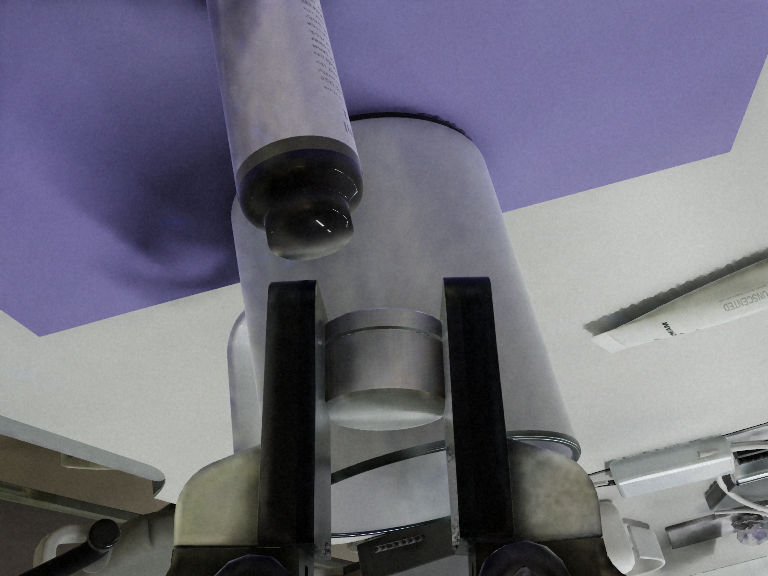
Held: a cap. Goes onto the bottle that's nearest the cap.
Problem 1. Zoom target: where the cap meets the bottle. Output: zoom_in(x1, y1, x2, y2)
zoom_in(150, 120, 540, 510)
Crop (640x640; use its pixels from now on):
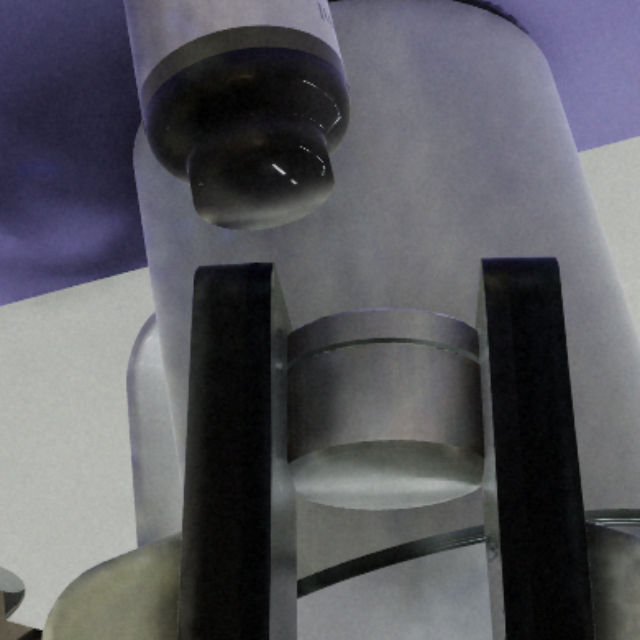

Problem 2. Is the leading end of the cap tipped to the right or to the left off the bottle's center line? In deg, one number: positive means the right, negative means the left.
10.2

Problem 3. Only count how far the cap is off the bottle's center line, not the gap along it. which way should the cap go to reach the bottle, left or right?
left

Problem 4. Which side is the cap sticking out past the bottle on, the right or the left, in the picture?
right

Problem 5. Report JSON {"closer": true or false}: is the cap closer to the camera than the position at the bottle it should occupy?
{"closer": true}

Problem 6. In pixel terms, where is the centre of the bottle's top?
[264, 192]

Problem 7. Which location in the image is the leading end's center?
[382, 352]

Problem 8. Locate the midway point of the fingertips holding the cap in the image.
[378, 302]

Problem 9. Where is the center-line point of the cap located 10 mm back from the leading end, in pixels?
[385, 445]

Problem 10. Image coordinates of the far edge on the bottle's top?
[273, 227]

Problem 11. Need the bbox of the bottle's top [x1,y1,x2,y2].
[193, 152, 333, 229]

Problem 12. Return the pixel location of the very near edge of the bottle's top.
[253, 154]

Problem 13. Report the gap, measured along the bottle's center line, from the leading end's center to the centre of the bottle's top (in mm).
24.1 mm

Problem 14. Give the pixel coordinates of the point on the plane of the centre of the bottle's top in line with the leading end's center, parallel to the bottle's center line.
[336, 156]

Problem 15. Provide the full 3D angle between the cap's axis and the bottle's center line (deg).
10.2 degrees
